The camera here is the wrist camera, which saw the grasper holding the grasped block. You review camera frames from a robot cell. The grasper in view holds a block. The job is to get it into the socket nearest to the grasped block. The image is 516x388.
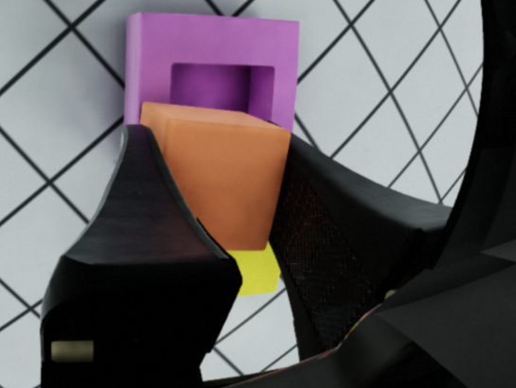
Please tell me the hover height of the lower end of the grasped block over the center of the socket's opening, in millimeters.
1.0
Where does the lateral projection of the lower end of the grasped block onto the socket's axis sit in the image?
(223, 119)
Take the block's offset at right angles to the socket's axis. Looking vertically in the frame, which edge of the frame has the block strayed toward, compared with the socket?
The bottom edge
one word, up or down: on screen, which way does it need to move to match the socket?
up
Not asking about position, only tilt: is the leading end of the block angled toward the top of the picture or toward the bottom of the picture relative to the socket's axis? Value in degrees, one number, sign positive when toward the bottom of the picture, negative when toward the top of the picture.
1
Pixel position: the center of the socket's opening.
(222, 119)
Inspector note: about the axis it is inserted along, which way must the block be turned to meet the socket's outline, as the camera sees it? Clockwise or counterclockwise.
counterclockwise
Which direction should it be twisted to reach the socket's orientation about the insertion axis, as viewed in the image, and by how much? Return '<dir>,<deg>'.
counterclockwise,5
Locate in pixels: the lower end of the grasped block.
(186, 158)
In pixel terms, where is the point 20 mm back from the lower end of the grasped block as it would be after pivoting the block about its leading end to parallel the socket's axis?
(205, 177)
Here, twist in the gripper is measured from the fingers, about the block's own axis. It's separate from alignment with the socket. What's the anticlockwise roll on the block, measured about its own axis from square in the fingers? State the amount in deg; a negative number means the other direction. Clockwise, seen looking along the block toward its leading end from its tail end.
-6
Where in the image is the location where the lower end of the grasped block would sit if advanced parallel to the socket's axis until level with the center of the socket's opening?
(186, 157)
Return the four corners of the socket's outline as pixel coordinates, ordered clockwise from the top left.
(171, 62), (275, 66), (265, 170), (165, 172)
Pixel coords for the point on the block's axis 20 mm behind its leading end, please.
(206, 176)
